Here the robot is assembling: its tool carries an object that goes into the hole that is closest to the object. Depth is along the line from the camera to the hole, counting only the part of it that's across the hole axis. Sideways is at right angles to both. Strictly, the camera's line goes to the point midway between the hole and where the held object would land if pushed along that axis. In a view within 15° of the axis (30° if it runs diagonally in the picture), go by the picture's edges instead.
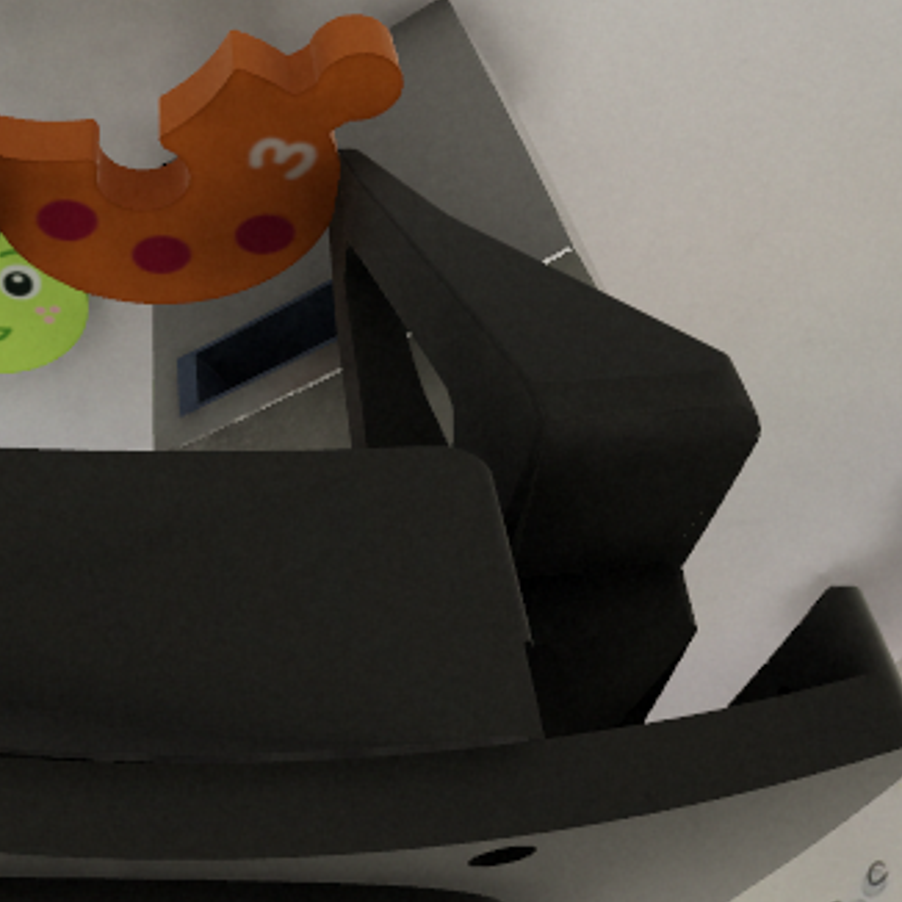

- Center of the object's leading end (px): (256, 264)
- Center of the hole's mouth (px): (310, 321)
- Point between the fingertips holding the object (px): (164, 185)
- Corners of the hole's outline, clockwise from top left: (195, 353), (424, 232), (440, 281), (198, 404)
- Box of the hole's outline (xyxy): [195, 232, 440, 404]
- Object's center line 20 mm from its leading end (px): (182, 193)
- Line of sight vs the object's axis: 47°
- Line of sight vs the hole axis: 49°
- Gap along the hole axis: 0.016 m
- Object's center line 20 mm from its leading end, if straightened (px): (180, 182)
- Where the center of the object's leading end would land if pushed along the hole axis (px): (309, 322)
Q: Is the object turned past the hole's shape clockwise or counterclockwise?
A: clockwise
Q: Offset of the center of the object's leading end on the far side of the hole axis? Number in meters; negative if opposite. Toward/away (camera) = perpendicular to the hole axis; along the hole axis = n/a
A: 0.000
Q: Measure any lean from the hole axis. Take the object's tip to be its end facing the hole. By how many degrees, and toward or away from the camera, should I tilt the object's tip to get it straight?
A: 6 degrees, toward the camera.
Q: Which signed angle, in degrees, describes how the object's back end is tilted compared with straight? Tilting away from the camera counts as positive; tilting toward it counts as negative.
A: -6°
